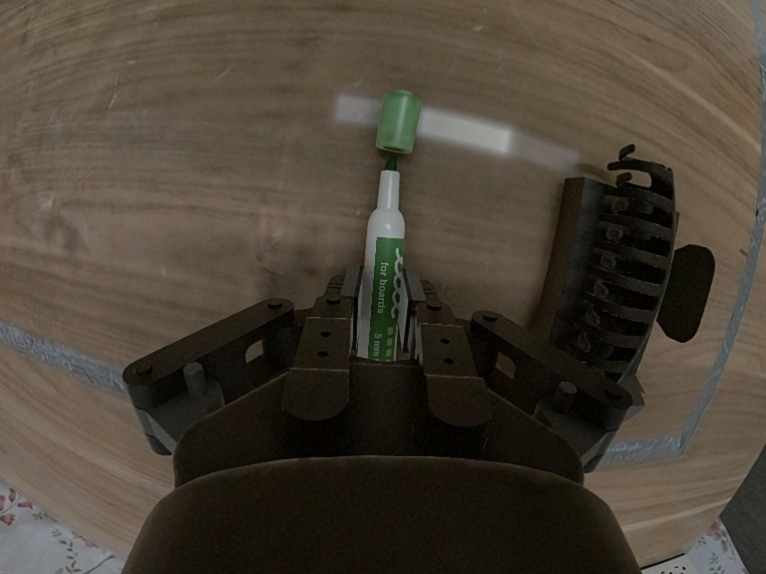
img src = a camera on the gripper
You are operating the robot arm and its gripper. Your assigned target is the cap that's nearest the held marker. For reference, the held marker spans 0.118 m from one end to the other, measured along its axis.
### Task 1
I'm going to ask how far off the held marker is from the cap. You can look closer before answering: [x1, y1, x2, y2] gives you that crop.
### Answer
[330, 110, 450, 230]
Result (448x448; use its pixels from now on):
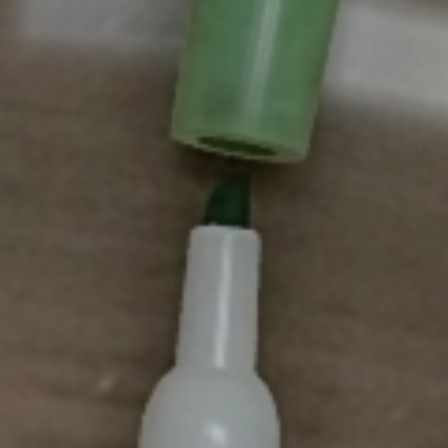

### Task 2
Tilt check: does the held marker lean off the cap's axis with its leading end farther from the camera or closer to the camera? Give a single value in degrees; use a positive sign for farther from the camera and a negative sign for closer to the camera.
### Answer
3.7

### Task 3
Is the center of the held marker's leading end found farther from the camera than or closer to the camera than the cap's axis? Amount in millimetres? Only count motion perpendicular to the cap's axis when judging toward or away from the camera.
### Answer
Hard to tell from this view: somewhere between 8.0 mm closer and 5.0 mm farther. A closer look or another angle would help.

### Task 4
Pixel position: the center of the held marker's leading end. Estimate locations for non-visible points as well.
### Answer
[236, 175]

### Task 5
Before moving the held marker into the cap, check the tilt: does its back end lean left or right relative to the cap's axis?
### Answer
right

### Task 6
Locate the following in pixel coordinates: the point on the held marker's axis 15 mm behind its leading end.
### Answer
[227, 301]

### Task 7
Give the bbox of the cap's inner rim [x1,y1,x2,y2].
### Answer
[196, 137, 278, 156]

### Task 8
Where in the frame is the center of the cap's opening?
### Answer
[237, 146]

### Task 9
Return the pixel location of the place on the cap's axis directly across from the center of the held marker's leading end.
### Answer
[232, 173]

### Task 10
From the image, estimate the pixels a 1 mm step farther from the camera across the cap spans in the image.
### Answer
1.3

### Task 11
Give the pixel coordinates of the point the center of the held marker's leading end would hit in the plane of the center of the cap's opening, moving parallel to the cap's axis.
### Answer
[241, 149]

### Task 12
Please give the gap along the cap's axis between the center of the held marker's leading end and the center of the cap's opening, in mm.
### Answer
3.2

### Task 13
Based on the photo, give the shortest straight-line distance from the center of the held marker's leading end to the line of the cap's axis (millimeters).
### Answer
1.7
